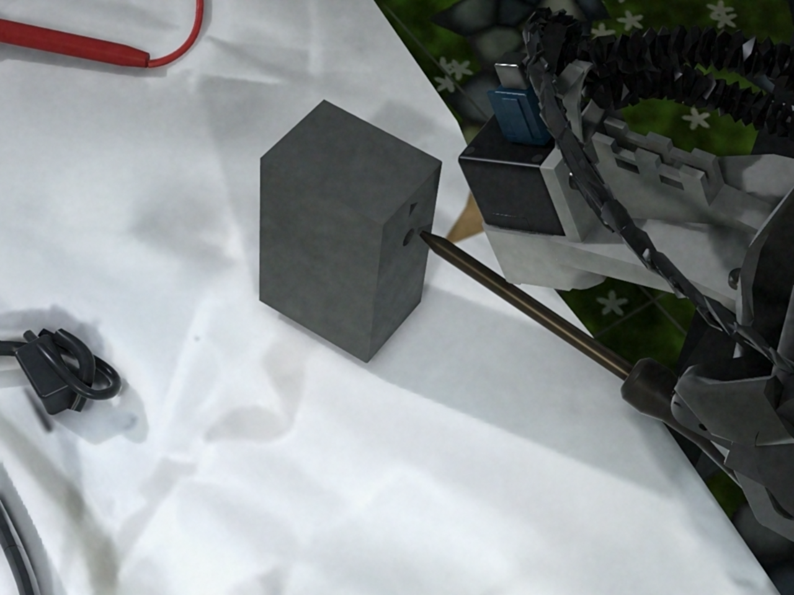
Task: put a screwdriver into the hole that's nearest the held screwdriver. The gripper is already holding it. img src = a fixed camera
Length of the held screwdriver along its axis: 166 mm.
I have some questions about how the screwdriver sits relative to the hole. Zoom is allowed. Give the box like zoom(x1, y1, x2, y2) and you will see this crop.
zoom(370, 180, 490, 300)
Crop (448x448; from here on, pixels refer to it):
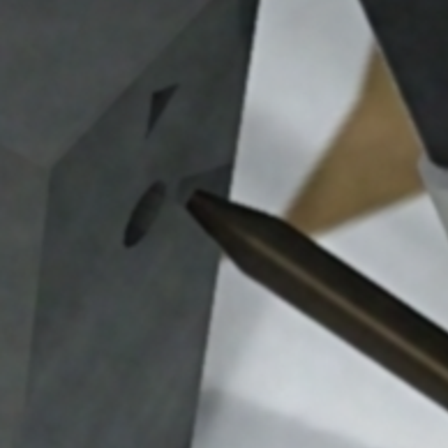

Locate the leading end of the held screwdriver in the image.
(191, 198)

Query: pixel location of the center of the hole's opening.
(145, 213)

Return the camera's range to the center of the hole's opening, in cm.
42.4 cm

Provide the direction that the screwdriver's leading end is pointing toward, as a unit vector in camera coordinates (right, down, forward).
[-0.81, -0.56, 0.16]

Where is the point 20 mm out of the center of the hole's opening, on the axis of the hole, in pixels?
(345, 323)

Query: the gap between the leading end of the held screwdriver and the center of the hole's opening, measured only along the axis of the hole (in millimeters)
2 mm

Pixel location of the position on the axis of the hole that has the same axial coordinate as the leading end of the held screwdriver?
(166, 225)

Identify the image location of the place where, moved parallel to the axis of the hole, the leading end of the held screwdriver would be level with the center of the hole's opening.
(169, 186)

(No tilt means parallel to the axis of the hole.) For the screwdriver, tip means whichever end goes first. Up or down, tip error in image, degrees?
Up 5°

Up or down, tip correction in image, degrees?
Down 5°

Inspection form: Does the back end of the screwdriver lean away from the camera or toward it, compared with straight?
The back end leans 7° away from the camera.

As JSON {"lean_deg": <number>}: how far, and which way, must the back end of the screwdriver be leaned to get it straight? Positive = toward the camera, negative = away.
{"lean_deg": 7}

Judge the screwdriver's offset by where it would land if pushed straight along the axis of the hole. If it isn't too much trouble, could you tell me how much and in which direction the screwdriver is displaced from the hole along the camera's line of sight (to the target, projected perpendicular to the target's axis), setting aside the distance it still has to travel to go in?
2 mm away from the camera

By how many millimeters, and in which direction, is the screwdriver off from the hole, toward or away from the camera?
2 mm away from the camera

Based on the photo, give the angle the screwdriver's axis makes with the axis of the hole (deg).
9°
